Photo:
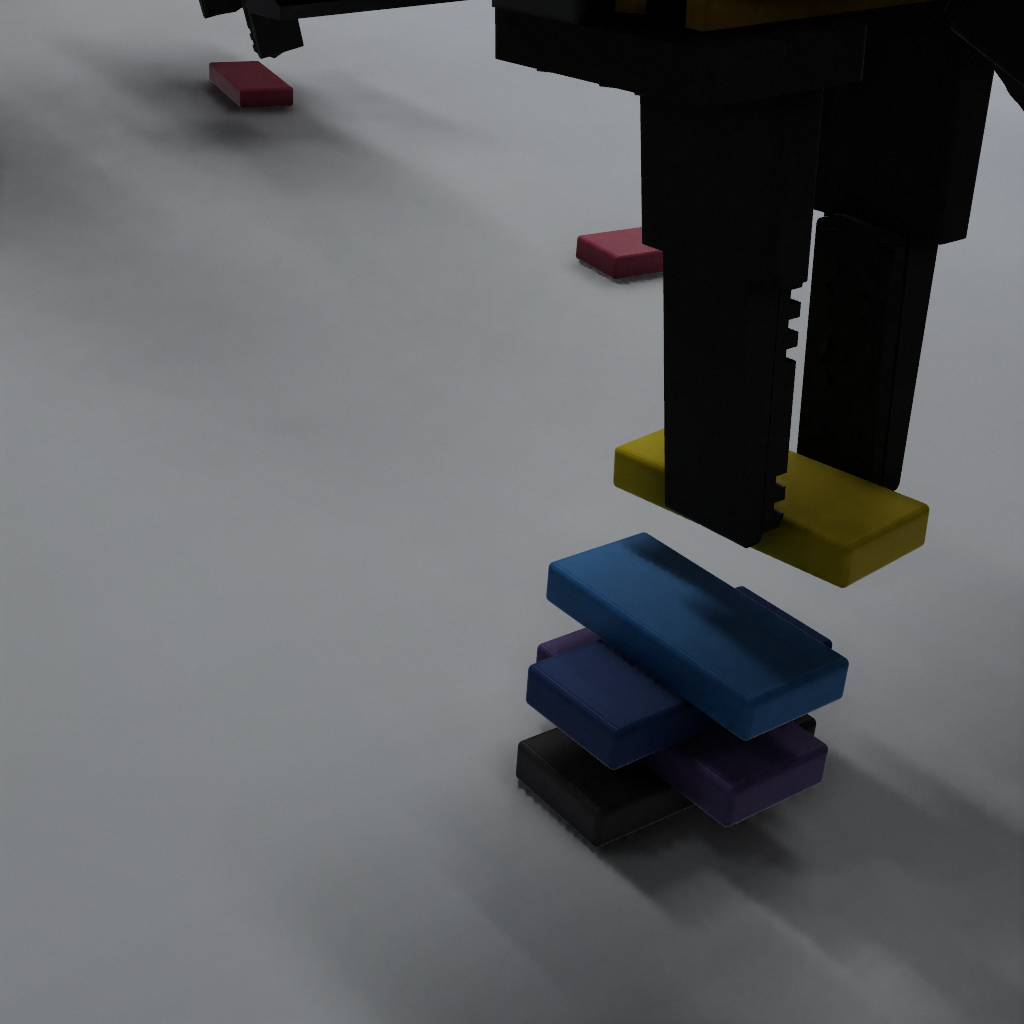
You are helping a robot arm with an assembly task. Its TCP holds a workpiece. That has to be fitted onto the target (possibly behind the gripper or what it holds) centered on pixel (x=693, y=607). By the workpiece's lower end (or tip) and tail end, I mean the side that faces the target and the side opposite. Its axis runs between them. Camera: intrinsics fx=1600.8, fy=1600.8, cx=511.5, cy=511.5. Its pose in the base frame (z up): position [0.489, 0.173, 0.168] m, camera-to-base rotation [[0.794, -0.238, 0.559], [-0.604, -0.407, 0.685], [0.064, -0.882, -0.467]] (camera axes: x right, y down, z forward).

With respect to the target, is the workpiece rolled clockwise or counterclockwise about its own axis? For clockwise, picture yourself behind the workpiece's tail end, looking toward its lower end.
counterclockwise

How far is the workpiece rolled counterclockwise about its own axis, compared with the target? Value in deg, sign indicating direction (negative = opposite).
6.0

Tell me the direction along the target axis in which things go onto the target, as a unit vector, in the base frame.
[0.00, 0.00, -1.00]

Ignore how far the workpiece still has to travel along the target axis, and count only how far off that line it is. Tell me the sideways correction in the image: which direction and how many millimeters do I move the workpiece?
Left, 7.9 mm

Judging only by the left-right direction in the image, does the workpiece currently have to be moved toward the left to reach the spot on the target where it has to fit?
Yes

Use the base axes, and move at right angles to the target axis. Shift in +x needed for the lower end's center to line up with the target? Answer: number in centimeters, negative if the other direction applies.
-1.49

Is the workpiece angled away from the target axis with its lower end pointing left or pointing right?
right

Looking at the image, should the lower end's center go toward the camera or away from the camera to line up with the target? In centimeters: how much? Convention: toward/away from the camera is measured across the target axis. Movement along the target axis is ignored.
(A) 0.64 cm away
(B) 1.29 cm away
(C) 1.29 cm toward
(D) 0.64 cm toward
C

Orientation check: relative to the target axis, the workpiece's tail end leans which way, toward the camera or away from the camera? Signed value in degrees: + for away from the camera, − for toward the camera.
0.8

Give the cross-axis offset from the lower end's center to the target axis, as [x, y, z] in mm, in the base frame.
[-14.9, -2.7, 0.0]

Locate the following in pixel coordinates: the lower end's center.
[763, 516]

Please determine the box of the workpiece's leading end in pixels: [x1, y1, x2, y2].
[610, 451, 926, 592]

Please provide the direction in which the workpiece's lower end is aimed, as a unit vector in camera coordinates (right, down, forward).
[-0.02, 0.89, 0.45]

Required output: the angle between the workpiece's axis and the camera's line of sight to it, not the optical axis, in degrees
63.8

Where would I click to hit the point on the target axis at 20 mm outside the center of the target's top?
[710, 483]

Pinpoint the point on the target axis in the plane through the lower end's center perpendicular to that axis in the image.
[701, 549]

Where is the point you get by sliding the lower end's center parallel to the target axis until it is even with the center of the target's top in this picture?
[754, 572]
